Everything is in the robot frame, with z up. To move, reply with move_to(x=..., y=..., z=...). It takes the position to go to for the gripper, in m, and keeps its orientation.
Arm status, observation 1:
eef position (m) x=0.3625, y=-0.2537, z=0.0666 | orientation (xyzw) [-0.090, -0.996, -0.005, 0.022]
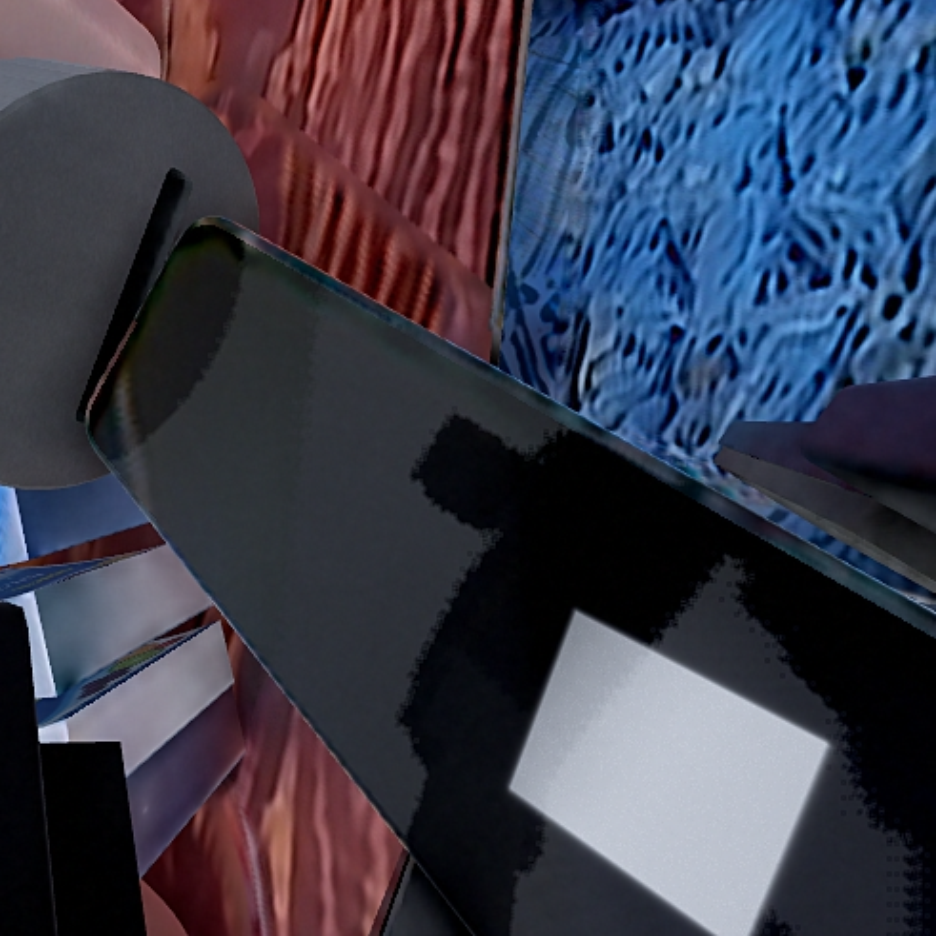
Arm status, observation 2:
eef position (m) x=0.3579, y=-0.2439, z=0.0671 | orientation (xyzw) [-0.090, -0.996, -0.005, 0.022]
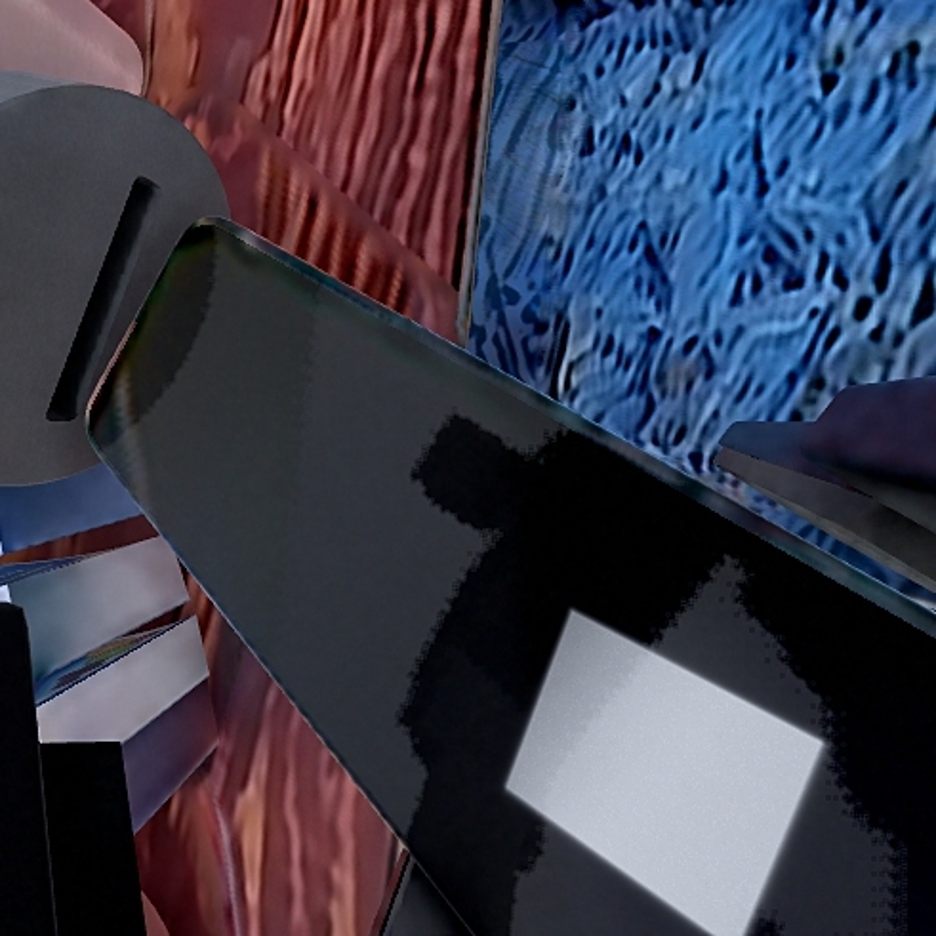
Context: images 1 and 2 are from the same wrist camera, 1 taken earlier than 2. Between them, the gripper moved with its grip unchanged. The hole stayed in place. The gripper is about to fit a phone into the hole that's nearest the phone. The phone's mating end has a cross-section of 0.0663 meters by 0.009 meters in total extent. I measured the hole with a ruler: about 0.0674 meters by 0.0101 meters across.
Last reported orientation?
[-0.090, -0.996, -0.005, 0.022]

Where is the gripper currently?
x=0.3579, y=-0.2439, z=0.0671

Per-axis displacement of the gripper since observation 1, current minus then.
x=-0.0046, y=0.0098, z=0.0005
